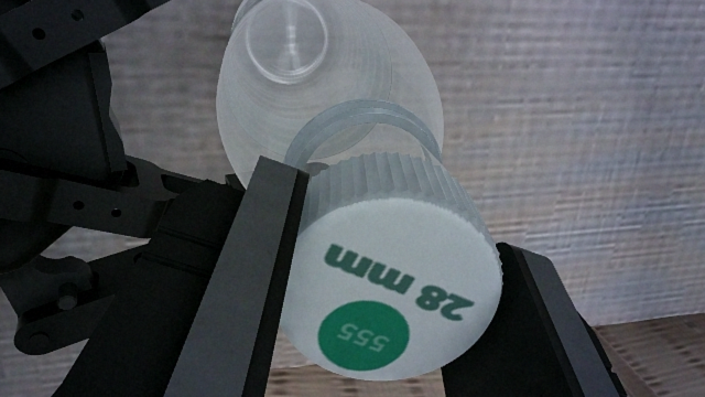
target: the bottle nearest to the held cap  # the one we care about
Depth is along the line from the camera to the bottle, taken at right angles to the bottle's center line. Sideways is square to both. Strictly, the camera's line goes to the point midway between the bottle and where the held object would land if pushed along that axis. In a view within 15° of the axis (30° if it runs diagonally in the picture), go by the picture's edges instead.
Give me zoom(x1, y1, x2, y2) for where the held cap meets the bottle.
zoom(270, 17, 650, 397)
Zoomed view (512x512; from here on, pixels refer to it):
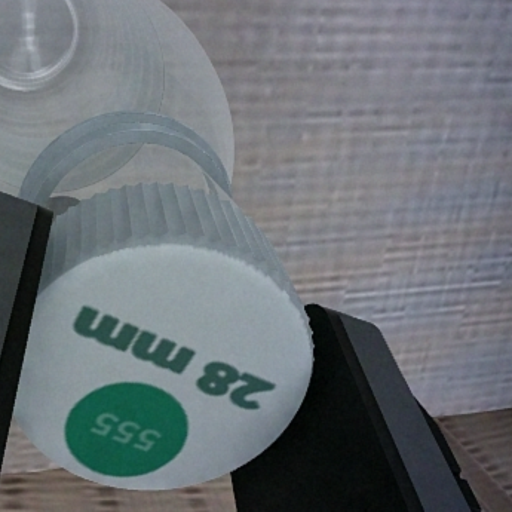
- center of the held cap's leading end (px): (148, 307)
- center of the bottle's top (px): (155, 276)
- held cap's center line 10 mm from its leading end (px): (158, 361)
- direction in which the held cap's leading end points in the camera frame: [-0.04, -0.44, 0.89]
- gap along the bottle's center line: 0.005 m
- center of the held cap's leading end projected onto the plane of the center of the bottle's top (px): (138, 286)
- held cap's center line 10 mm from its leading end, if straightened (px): (173, 358)
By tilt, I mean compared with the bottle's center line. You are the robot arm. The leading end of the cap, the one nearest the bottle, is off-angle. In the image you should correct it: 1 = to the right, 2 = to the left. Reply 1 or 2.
2
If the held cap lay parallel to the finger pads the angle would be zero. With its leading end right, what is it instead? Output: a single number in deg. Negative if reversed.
0
